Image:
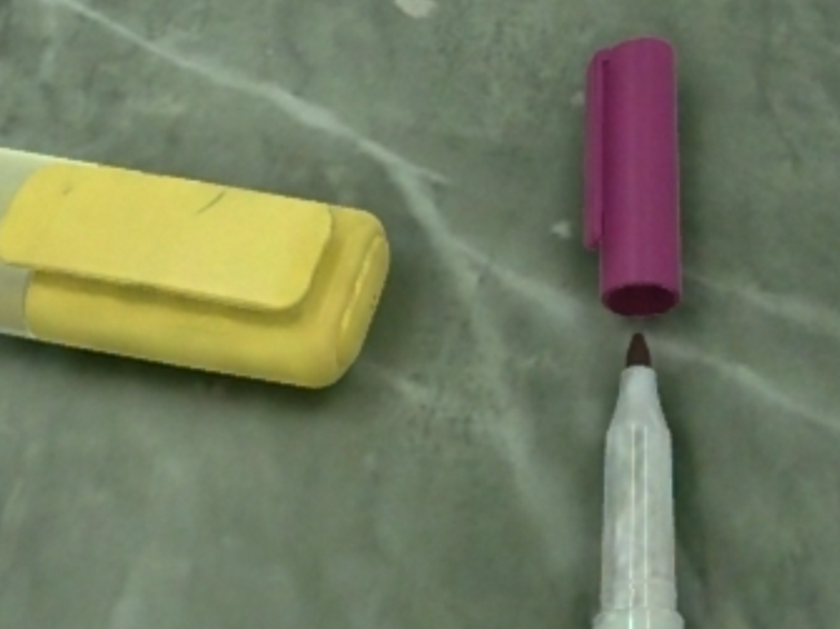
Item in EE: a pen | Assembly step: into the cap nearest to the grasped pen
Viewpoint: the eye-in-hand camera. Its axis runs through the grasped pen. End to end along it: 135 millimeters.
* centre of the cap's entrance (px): [640, 300]
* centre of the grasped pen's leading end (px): [638, 333]
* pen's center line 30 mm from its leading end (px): [638, 572]
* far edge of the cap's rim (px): [641, 315]
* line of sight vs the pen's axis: 62.4°
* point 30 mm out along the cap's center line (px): [644, 532]
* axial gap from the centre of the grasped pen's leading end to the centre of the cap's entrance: 5.5 mm
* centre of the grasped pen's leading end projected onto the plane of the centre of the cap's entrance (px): [637, 295]
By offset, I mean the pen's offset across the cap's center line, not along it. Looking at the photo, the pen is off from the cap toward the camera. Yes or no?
Yes
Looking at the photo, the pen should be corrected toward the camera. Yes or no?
No
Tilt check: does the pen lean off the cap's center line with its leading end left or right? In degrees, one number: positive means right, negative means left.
0.8
